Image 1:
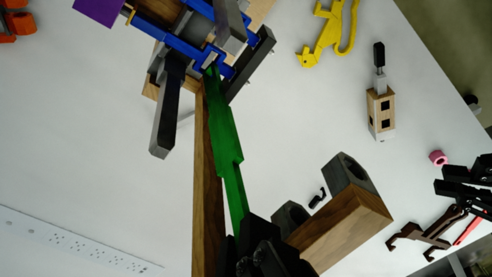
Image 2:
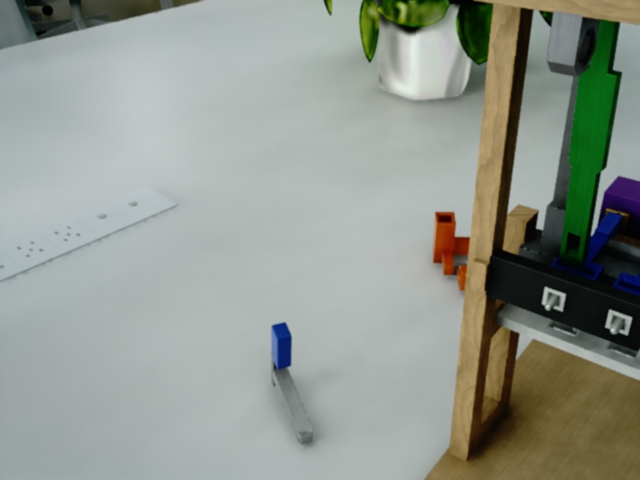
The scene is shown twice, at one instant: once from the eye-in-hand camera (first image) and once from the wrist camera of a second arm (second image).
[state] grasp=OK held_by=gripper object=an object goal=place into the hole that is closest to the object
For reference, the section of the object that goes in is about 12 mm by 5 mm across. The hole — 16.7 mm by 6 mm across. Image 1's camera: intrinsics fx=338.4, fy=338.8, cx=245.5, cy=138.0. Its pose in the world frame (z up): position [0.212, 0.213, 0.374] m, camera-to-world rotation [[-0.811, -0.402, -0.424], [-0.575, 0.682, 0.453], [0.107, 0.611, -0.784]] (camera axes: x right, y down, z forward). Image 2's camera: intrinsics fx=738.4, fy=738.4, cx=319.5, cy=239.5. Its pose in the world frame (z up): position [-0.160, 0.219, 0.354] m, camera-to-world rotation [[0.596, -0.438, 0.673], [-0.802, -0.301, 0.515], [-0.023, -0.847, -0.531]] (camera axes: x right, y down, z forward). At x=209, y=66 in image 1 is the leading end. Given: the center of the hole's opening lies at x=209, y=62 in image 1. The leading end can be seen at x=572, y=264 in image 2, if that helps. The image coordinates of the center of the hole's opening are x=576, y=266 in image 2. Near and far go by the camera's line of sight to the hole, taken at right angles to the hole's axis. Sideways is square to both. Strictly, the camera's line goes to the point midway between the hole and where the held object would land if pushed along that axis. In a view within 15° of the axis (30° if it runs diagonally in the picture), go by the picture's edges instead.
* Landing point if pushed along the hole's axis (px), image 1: x=209, y=65
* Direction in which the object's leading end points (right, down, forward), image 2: [0.09, 0.80, 0.59]
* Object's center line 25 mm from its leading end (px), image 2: x=578, y=223
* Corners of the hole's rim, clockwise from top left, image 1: x=211, y=50, x=220, y=55, x=207, y=74, x=198, y=69

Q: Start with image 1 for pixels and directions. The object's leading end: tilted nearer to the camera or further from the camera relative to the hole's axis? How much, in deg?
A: 3° nearer

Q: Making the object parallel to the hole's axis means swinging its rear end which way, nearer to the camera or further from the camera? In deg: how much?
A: 3° nearer
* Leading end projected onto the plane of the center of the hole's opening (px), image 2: x=571, y=266

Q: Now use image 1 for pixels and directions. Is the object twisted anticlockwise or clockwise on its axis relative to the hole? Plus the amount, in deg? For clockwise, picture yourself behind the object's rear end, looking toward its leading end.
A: 7° clockwise

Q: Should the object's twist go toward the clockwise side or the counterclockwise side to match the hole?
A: counterclockwise

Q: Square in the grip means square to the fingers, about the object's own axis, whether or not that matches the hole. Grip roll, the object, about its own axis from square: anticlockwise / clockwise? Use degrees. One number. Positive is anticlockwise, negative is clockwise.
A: -7
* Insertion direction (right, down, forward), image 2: [0.02, 0.85, 0.53]

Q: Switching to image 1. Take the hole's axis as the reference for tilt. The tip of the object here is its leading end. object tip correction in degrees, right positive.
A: 5

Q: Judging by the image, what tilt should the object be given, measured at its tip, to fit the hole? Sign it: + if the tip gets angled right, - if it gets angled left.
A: 5°
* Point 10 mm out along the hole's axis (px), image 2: x=580, y=249
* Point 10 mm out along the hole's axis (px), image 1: x=209, y=68

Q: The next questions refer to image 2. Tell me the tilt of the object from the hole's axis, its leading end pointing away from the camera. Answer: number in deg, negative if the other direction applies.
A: 5
